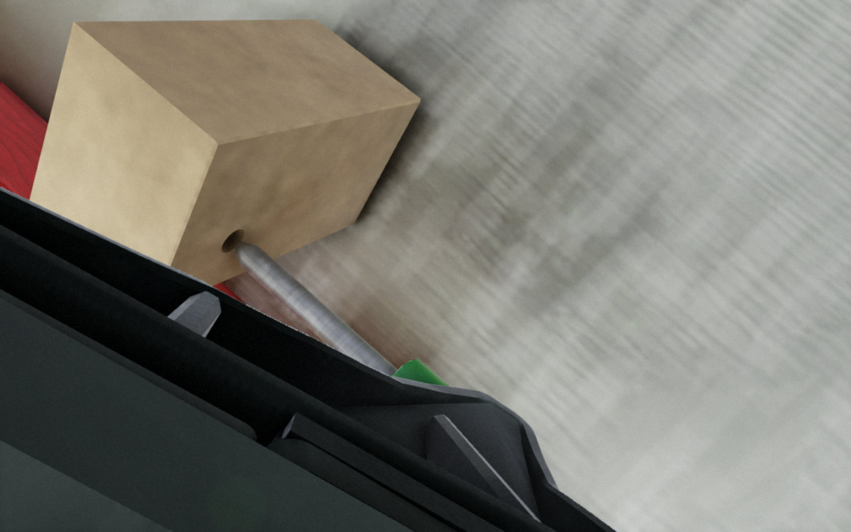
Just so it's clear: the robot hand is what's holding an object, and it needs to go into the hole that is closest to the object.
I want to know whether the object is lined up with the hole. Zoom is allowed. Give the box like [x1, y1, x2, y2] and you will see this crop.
[200, 190, 340, 330]
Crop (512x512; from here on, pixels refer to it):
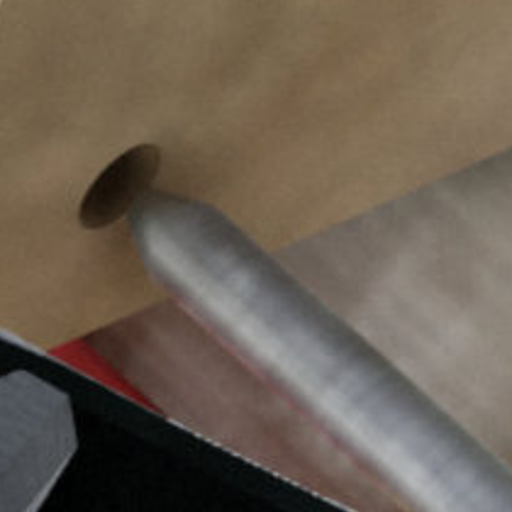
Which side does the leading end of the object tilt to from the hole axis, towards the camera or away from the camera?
away
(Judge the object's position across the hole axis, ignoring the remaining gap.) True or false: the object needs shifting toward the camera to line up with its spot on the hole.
True
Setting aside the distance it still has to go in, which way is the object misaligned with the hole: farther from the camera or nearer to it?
Farther
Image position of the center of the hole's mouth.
[120, 186]
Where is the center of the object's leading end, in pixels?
[141, 204]
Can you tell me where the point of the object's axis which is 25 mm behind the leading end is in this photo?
[423, 458]
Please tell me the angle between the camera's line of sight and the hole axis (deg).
66 degrees
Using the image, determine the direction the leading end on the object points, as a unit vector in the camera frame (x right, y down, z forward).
[-0.74, -0.61, 0.28]
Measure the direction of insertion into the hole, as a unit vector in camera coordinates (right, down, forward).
[-0.76, -0.62, 0.21]
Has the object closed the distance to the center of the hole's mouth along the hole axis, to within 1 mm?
yes
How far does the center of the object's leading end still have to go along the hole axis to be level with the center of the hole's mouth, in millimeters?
0 mm
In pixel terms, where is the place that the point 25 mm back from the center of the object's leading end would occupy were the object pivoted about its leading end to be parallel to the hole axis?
[434, 459]
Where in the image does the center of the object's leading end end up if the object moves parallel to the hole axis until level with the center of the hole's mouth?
[137, 200]
